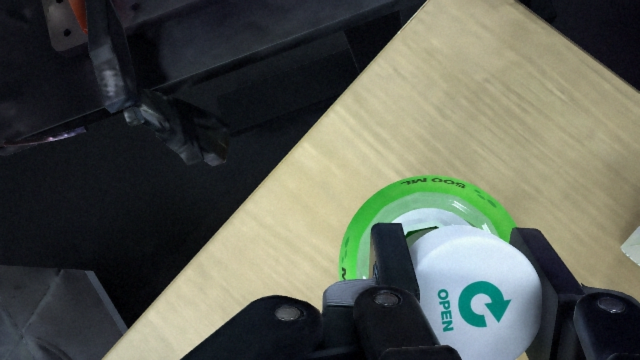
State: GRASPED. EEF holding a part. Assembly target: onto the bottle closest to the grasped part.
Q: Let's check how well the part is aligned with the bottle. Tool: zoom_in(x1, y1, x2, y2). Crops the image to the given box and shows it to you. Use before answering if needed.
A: zoom_in(320, 70, 610, 360)
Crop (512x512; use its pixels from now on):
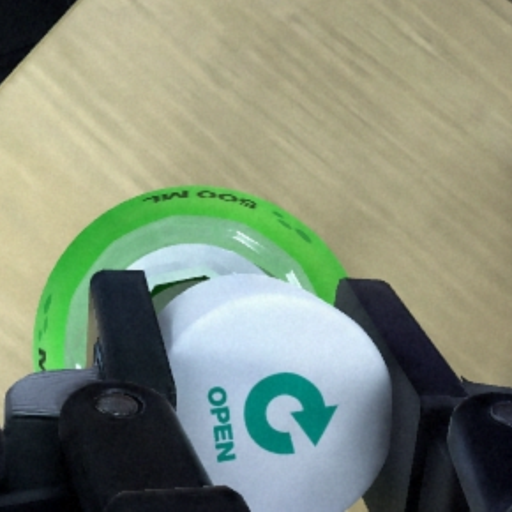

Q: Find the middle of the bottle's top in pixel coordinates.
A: [191, 336]

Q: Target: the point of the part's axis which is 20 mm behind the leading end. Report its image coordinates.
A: [274, 413]

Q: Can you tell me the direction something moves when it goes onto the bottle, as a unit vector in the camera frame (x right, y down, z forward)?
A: [0.18, 0.16, 0.97]

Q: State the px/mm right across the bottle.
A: 6.8

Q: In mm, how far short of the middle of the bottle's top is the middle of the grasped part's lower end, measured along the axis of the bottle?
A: Unclear from nearly end-on: about 10 to 29 mm. A look from the side would help.

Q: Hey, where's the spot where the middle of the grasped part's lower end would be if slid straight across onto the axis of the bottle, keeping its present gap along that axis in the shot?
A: [188, 332]

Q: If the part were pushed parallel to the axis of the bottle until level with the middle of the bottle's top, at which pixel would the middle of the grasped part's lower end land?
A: [240, 382]

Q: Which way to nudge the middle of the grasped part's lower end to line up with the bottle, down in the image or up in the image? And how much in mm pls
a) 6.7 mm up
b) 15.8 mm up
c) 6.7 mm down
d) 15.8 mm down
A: a

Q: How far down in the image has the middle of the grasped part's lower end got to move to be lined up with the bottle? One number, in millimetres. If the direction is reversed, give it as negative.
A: -6.7

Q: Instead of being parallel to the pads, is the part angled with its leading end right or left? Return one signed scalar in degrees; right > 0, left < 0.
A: 0.1

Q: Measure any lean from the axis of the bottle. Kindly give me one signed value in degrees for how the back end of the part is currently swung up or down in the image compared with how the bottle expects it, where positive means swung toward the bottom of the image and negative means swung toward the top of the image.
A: +11.3°

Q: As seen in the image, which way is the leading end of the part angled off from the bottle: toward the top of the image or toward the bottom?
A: top

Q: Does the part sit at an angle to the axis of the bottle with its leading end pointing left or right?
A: left
